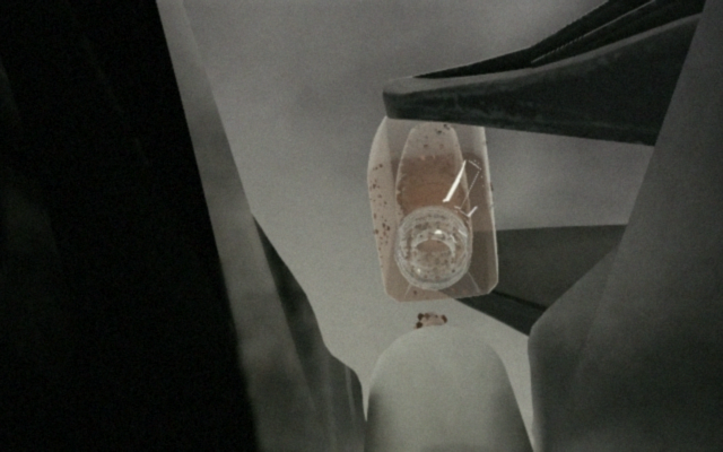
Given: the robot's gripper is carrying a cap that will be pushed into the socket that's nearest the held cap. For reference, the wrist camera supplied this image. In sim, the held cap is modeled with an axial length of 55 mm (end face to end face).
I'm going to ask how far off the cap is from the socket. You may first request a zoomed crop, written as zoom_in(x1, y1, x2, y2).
zoom_in(190, 72, 570, 452)
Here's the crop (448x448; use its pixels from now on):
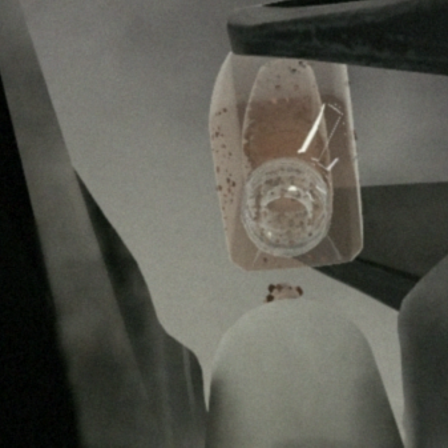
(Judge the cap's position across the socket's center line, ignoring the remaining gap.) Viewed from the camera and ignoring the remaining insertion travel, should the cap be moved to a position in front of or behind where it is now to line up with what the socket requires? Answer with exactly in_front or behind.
in_front
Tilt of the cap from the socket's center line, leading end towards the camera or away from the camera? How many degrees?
Away, 11°
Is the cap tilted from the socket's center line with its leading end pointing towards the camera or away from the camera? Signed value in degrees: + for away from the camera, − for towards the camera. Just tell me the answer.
11
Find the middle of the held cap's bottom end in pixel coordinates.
[283, 297]
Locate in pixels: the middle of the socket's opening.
[285, 220]
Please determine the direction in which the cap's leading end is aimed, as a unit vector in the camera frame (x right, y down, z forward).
[0.04, -0.19, 0.98]
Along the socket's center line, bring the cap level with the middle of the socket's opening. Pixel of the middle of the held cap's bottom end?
[288, 233]
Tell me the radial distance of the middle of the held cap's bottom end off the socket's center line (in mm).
1.8 mm
